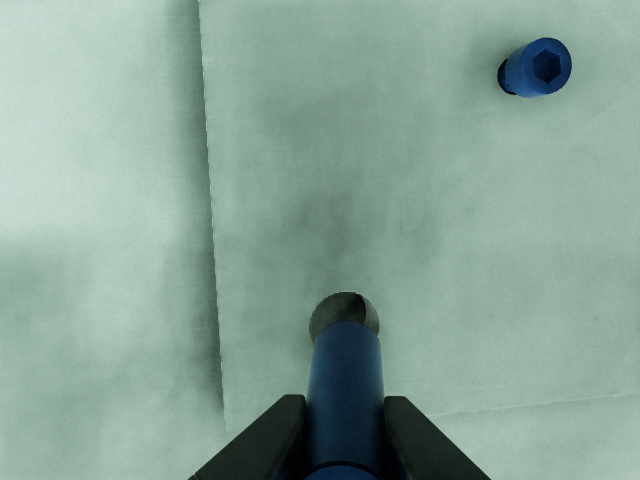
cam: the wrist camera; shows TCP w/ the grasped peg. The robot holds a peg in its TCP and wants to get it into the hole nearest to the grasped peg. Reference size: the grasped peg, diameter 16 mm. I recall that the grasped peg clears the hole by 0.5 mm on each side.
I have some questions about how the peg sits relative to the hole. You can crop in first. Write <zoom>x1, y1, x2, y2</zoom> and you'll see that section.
<zoom>200, 150, 530, 480</zoom>
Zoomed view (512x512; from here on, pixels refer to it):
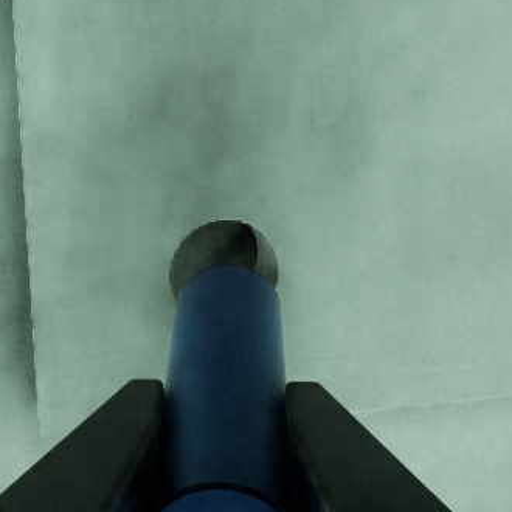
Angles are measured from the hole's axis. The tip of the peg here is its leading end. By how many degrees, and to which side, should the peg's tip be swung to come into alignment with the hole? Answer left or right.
12.3 degrees, left
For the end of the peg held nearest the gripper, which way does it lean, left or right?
left
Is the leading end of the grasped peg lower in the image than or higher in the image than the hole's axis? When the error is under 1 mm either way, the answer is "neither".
lower
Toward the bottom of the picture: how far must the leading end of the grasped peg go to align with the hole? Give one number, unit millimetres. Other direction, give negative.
-4.2
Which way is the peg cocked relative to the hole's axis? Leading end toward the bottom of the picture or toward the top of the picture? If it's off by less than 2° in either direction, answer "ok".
up
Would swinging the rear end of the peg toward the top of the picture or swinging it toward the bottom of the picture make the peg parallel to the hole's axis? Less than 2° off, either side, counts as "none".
up
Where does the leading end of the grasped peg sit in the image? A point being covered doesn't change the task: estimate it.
(228, 309)
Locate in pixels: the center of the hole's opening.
(224, 274)
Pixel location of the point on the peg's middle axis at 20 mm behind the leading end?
(225, 384)
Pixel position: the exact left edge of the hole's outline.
(169, 276)
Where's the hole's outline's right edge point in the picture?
(278, 271)
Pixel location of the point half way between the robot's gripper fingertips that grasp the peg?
(212, 418)
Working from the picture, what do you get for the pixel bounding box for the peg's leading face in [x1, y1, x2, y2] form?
[176, 261, 280, 354]
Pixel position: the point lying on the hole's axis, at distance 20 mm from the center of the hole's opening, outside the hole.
(254, 310)
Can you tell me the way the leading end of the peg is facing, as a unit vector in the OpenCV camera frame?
[0.06, -0.33, 0.94]
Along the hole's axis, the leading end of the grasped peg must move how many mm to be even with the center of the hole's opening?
4.9 mm
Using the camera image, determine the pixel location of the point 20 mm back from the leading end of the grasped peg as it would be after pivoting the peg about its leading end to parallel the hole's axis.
(259, 352)
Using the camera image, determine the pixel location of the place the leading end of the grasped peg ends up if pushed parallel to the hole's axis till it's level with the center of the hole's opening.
(221, 300)
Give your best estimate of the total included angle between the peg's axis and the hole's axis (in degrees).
17.9
